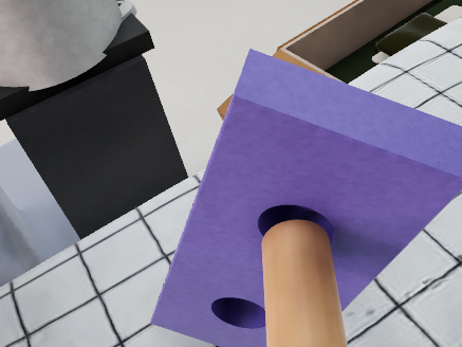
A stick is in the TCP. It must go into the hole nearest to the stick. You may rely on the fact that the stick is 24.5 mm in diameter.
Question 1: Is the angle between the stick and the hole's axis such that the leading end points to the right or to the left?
Left
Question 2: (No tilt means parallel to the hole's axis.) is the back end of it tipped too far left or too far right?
right
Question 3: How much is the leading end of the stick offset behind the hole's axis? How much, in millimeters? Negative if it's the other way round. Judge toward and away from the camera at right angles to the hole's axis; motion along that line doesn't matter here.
-0.3
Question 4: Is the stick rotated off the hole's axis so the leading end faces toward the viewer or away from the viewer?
Away
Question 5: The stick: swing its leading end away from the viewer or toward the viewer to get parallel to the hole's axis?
Toward
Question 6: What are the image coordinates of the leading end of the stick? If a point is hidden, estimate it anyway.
(295, 240)
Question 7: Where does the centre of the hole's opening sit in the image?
(295, 229)
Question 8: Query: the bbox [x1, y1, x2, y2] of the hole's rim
[257, 204, 334, 252]
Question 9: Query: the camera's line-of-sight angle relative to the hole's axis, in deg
55
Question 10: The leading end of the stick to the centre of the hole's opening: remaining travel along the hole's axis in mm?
5.2 mm
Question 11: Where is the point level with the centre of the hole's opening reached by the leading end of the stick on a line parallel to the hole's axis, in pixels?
(297, 229)
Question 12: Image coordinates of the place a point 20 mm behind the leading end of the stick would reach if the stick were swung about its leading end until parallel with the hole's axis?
(286, 289)
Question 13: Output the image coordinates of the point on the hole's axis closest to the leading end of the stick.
(293, 240)
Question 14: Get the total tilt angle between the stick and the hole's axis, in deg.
14
